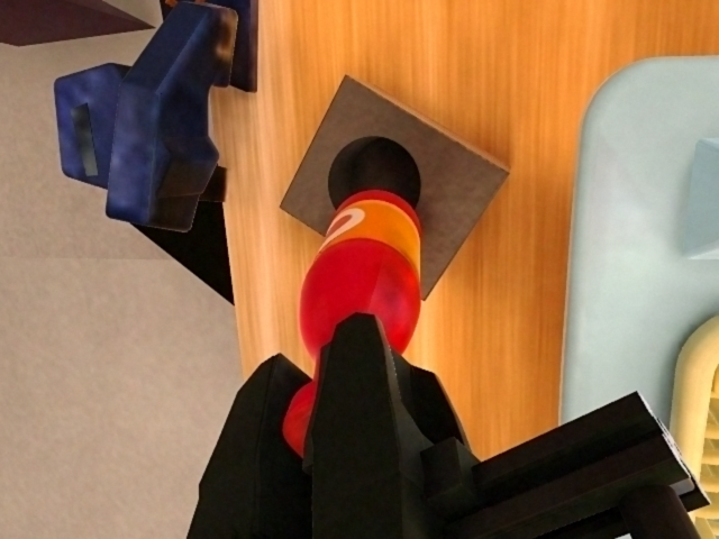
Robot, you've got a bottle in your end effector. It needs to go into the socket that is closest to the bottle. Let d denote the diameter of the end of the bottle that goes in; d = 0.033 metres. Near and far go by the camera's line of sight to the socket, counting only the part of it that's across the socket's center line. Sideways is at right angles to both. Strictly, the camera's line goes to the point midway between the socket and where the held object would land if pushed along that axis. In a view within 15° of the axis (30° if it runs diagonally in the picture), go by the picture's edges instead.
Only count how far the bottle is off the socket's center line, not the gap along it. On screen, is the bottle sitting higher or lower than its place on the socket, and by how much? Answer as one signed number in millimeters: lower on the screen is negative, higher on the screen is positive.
-16.0 mm
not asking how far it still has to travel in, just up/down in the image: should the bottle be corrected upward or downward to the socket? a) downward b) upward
b
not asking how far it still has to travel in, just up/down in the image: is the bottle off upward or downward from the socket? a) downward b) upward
a
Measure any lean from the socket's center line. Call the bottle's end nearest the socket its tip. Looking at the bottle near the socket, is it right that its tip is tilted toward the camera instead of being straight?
No
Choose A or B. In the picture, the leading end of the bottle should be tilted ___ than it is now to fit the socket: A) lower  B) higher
A
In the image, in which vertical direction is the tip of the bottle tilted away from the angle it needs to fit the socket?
Up
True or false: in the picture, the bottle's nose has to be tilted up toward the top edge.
False
